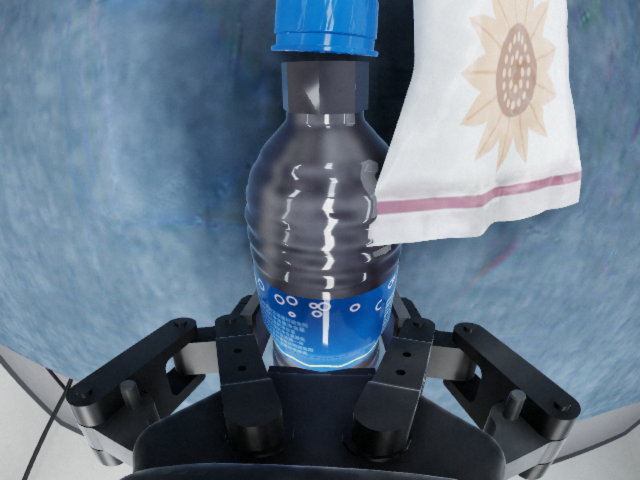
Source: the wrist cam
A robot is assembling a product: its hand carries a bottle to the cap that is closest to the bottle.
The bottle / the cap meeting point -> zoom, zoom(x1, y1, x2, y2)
zoom(150, 30, 450, 330)
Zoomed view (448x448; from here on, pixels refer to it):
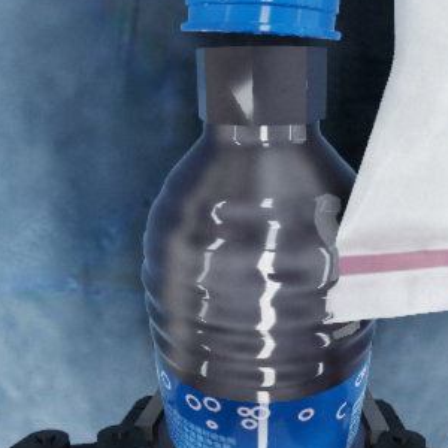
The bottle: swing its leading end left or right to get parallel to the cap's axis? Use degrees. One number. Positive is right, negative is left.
4
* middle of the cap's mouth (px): [260, 32]
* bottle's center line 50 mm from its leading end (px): [262, 268]
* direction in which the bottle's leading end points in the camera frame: [-0.01, -0.85, -0.53]
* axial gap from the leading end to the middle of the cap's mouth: 2.9 mm
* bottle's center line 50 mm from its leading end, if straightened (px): [248, 265]
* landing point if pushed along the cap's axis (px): [261, 32]
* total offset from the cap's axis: 3.6 mm
